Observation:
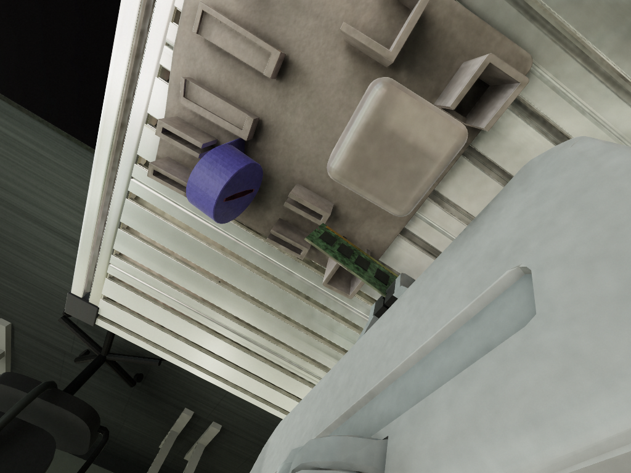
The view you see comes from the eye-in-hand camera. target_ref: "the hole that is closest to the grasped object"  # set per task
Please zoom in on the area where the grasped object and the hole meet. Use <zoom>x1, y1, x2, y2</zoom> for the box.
<zoom>160, 60, 400, 300</zoom>
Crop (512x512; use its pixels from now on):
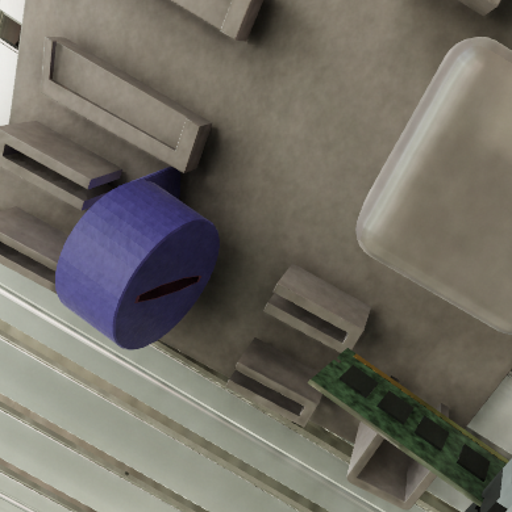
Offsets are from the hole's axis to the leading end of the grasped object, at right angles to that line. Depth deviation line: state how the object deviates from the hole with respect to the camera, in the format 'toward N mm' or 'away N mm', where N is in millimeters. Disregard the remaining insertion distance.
toward 15.8 mm
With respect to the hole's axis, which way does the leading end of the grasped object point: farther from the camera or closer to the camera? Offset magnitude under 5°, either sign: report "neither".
neither
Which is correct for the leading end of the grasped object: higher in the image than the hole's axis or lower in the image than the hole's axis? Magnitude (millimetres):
9.6 mm higher
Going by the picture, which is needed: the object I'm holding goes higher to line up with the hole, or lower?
lower
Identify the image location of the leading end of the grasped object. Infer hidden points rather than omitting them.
(329, 363)
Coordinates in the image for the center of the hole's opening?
(170, 287)
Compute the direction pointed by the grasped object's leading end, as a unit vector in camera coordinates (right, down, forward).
[-0.81, -0.58, 0.11]
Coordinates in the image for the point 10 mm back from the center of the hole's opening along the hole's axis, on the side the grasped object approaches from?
(193, 304)
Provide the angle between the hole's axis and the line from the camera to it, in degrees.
66.0
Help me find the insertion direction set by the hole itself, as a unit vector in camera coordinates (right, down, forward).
[-0.81, -0.57, 0.12]
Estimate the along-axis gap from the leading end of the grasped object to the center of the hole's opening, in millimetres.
61.8
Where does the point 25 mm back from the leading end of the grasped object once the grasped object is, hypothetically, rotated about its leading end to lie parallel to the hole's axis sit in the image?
(396, 411)
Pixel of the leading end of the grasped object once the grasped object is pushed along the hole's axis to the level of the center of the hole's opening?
(170, 251)
